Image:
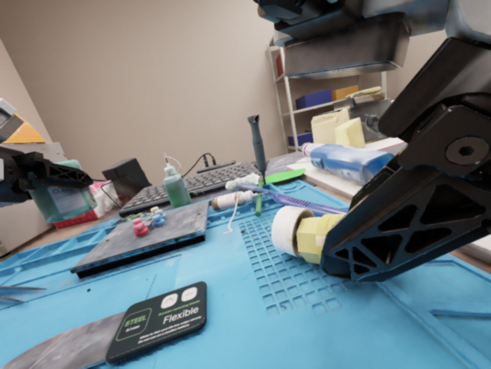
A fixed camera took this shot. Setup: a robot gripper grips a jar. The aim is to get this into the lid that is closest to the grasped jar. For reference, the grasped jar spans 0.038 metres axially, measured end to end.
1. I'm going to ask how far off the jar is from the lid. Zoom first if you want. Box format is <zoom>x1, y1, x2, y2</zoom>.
<zoom>260, 190, 360, 290</zoom>
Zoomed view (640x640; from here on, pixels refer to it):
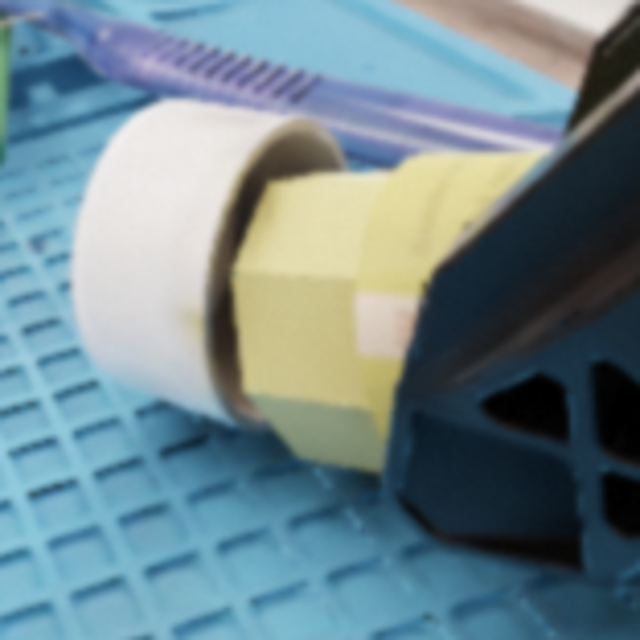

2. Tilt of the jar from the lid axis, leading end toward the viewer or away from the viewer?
away

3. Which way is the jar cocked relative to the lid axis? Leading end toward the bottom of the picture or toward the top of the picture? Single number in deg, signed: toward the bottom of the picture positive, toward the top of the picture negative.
10

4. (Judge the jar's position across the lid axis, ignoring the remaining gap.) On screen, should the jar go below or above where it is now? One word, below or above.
above
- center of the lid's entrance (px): [286, 273]
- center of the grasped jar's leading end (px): [312, 309]
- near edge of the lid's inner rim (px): [216, 253]
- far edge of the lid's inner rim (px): [346, 290]
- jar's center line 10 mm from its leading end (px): [400, 315]
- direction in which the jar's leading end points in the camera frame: [-0.65, 0.14, 0.75]
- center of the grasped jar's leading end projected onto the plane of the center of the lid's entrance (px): [283, 301]
